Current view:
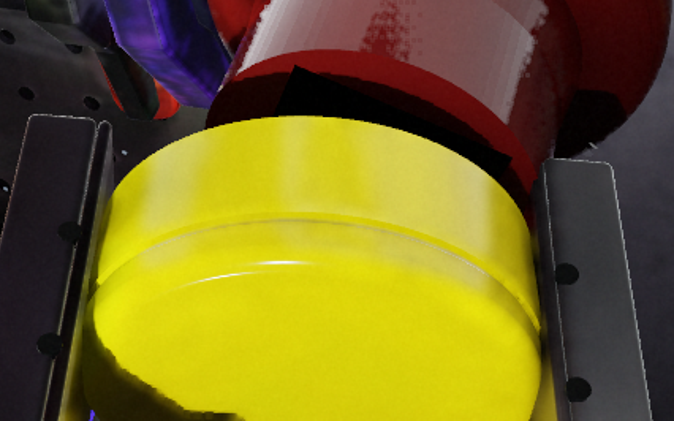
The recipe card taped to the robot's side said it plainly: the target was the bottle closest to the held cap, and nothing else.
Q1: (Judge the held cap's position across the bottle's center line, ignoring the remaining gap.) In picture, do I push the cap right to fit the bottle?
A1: Yes
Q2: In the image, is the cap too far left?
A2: Yes
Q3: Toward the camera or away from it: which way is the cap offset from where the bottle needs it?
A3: Away
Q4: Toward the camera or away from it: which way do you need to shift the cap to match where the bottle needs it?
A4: Toward
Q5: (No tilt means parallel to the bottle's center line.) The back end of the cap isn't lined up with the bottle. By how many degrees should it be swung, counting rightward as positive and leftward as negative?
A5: -13°
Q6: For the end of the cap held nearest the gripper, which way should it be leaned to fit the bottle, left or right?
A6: left
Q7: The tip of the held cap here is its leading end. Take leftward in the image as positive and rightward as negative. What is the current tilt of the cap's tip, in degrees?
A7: 13°
